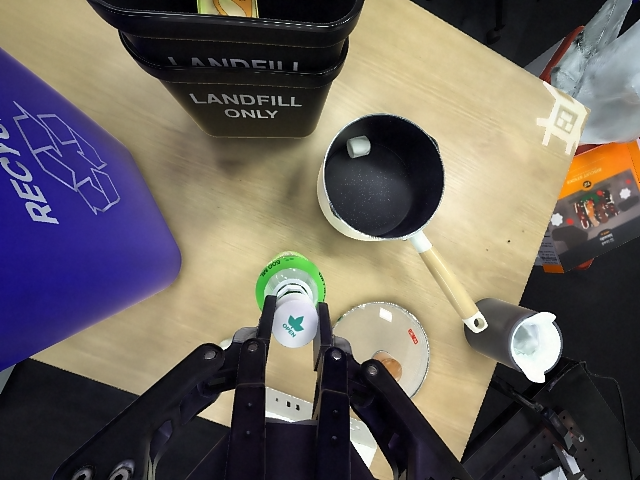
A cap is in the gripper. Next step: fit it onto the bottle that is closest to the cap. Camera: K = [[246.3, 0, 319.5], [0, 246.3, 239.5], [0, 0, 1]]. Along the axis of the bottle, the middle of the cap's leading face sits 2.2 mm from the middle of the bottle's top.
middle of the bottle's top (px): [292, 305]
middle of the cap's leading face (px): [294, 314]
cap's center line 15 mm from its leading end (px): [295, 321]
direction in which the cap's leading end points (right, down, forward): [-0.13, 0.02, 0.99]
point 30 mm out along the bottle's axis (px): [294, 317]
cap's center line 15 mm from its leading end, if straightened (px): [295, 320]
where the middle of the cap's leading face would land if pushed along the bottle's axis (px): [294, 313]
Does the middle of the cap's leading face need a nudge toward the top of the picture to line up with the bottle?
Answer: yes
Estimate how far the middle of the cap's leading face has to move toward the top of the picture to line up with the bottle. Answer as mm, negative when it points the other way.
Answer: 5.6
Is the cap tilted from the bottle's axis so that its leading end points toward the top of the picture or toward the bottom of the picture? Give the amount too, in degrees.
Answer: 0 deg
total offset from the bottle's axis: 5.7 mm
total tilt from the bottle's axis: 0 deg
